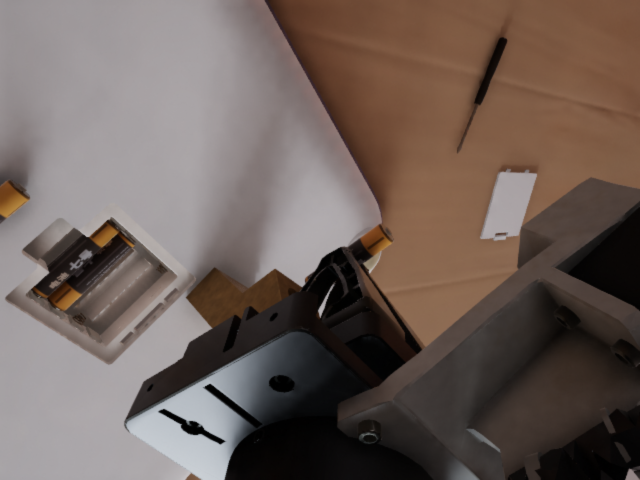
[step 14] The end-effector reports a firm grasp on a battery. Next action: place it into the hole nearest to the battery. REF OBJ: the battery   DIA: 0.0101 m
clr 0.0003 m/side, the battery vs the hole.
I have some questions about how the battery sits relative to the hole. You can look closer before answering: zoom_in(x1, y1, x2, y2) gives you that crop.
zoom_in(260, 220, 370, 330)
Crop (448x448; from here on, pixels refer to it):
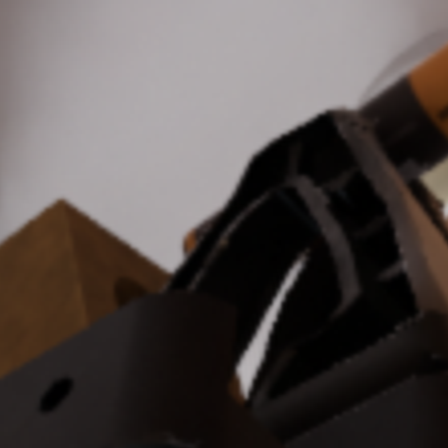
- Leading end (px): x=208, y=272
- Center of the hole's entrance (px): x=145, y=316
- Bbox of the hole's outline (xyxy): [114, 276, 176, 356]
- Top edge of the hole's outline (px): x=118, y=277
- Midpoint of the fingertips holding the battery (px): x=342, y=180
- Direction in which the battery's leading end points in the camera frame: [-0.76, 0.57, 0.30]
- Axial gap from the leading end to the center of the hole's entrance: 0.0081 m
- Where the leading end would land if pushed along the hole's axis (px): x=154, y=311
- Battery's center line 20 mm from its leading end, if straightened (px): x=346, y=173

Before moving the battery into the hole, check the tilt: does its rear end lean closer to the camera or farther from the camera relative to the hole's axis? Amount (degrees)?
0°

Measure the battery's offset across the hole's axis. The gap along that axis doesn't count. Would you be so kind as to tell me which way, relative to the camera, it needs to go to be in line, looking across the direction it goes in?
Toward the camera

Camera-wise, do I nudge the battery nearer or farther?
nearer
